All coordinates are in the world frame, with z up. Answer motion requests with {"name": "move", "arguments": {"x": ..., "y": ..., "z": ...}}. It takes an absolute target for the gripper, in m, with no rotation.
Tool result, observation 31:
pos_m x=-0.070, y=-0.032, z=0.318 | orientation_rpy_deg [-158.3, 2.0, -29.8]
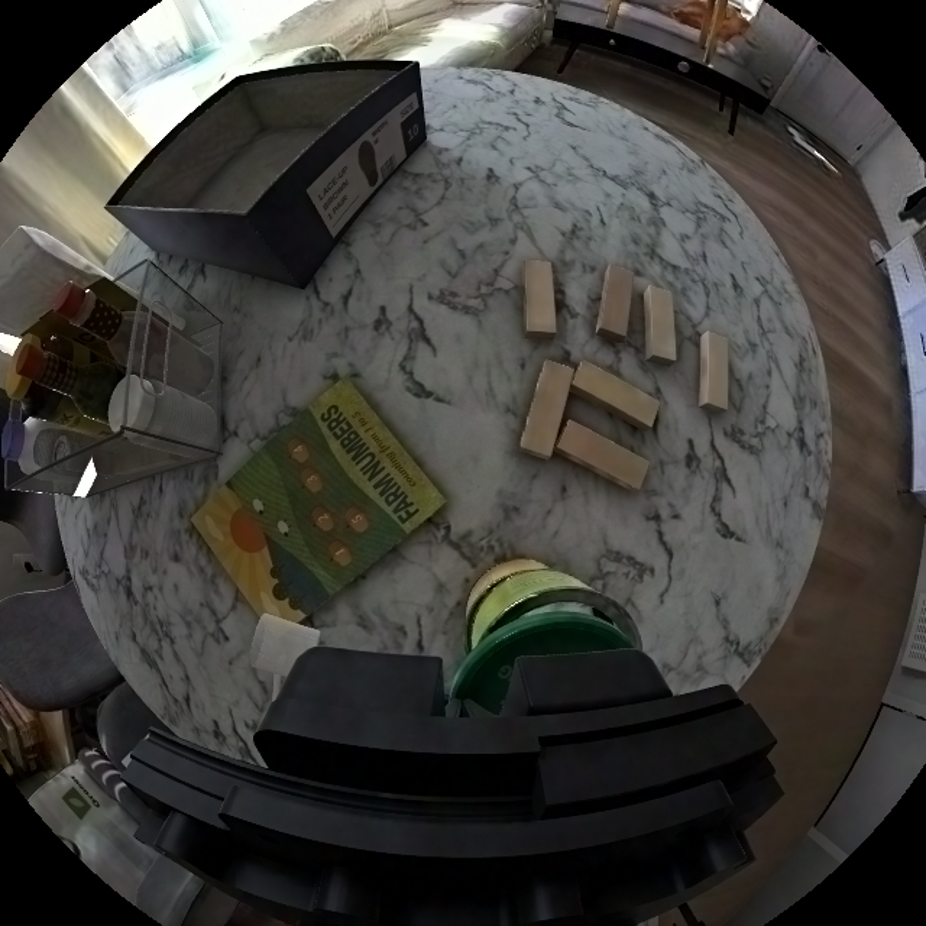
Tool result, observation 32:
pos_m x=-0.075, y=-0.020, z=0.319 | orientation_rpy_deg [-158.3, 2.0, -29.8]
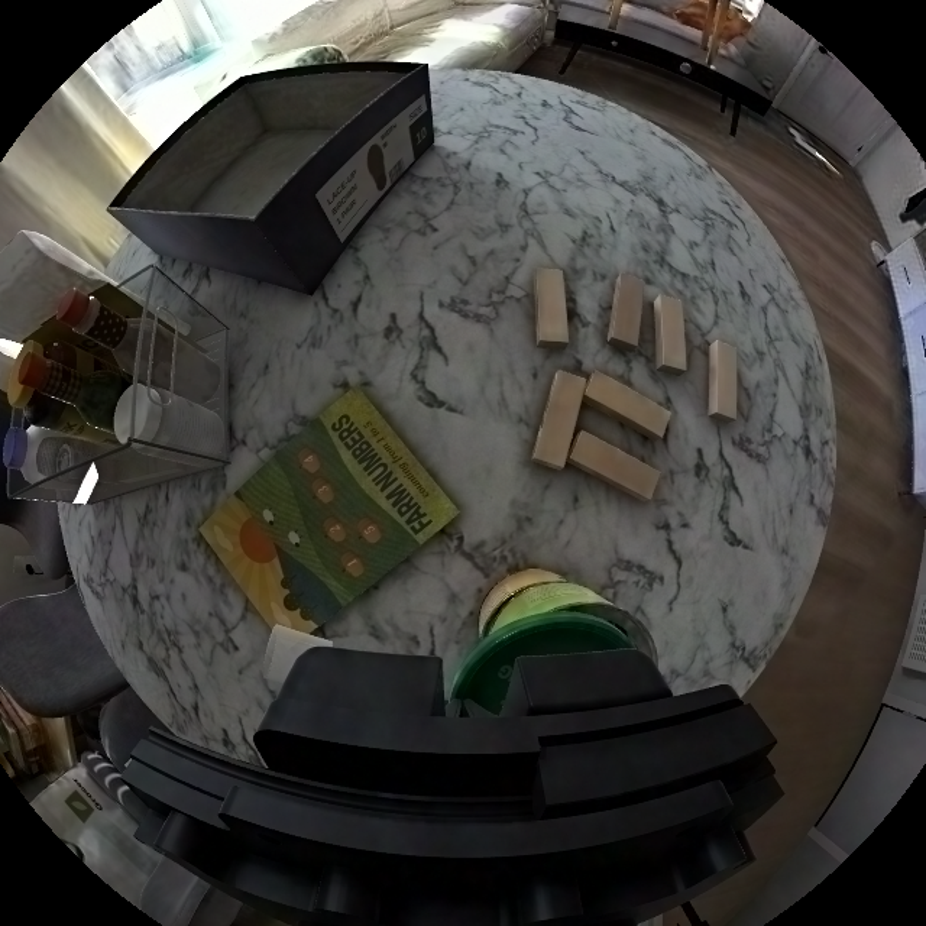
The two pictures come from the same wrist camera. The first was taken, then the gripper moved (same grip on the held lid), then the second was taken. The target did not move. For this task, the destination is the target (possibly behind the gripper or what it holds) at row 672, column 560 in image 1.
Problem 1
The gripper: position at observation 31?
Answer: x=-0.070, y=-0.032, z=0.318
